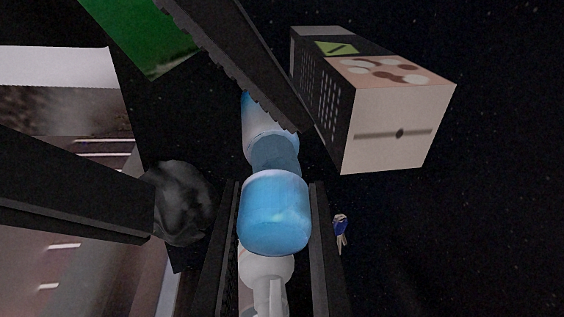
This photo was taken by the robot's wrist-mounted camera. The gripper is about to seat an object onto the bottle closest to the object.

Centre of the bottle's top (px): (278, 177)
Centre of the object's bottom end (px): (275, 193)
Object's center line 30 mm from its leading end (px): (273, 240)
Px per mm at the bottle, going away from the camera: 1.1
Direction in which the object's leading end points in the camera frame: [0.00, -0.67, 0.74]
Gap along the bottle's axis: 23 mm
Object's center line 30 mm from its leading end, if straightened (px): (283, 236)
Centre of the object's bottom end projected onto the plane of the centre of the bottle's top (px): (270, 168)
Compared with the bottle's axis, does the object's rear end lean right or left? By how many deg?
Left, 9°
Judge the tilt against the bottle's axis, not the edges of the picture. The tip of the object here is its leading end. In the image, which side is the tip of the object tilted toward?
Right
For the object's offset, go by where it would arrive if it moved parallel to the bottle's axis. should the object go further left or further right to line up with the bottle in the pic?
further right
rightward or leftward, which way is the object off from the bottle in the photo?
leftward
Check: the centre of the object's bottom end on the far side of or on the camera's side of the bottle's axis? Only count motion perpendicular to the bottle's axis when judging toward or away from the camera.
Camera's side
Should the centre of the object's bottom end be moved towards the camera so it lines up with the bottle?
No
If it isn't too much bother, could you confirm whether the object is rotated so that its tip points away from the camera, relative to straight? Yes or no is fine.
No
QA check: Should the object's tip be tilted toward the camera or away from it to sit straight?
The tip should be tilted 5° away from the camera.
